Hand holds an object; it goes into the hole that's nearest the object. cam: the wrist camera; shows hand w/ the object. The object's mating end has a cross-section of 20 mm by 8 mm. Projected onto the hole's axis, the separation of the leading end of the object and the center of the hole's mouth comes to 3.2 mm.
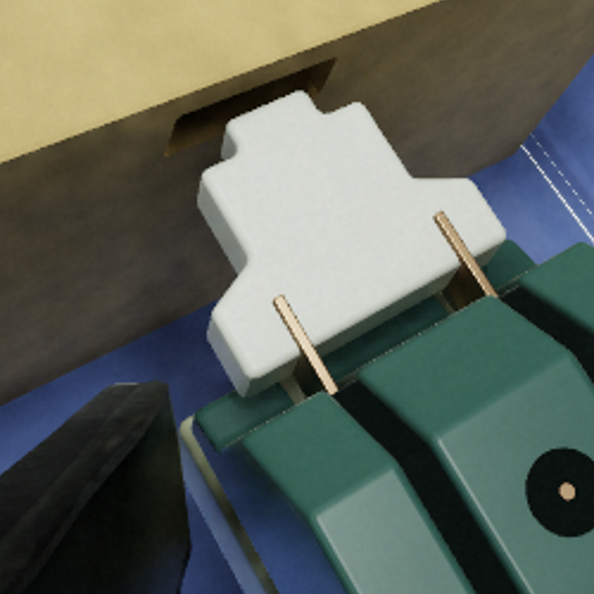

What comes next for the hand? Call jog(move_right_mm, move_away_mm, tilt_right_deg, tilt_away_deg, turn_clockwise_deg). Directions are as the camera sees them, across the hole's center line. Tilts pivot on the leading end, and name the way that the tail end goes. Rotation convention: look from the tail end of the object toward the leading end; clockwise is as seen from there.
jog(0.1, 3.3, 1, 0, 7)
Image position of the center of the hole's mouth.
(252, 105)
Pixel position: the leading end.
(260, 119)
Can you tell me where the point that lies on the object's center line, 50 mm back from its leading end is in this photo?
(507, 520)
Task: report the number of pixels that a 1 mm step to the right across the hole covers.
8.9
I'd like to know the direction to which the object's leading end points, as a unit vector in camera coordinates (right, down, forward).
[-0.55, -0.79, 0.29]
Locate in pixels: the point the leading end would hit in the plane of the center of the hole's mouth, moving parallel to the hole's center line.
(245, 97)
